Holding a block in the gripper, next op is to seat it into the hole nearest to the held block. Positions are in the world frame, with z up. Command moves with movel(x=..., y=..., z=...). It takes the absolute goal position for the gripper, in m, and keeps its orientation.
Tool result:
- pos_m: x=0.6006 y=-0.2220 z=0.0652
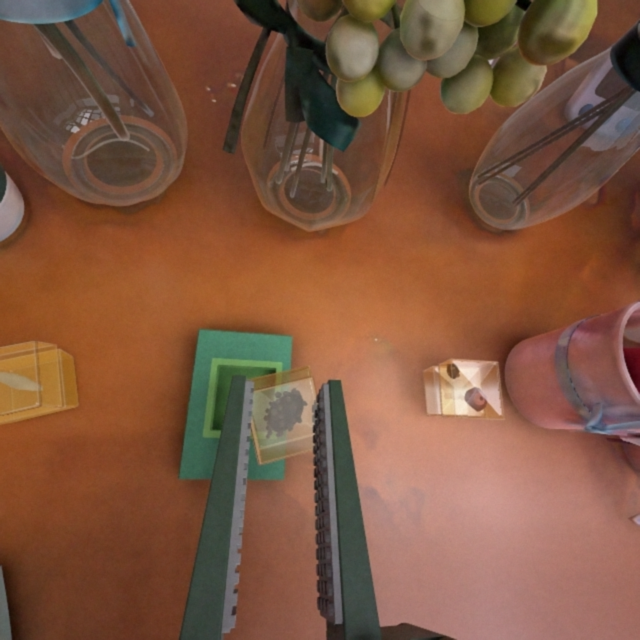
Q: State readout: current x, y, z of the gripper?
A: x=0.6006 y=-0.2220 z=0.0652
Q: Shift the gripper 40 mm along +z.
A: movel(x=0.6006, y=-0.2220, z=0.1052)
